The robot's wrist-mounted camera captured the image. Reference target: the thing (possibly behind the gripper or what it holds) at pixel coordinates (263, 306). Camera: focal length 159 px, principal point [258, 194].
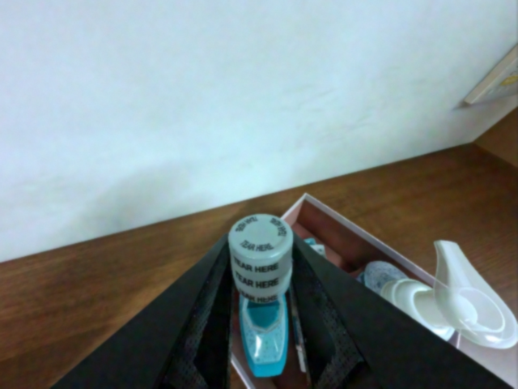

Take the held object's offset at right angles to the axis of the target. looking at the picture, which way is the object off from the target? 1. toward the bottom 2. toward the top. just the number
2
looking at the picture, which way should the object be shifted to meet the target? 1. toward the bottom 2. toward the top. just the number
1
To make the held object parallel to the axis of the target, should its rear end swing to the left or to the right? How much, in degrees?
2° right
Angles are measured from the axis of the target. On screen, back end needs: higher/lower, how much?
Lower, 26°
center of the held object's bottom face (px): [262, 275]
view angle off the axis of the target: 1°
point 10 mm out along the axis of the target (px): [263, 306]
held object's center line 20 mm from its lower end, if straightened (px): [262, 267]
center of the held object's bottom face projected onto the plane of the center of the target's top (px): [262, 280]
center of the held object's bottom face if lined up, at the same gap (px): [263, 306]
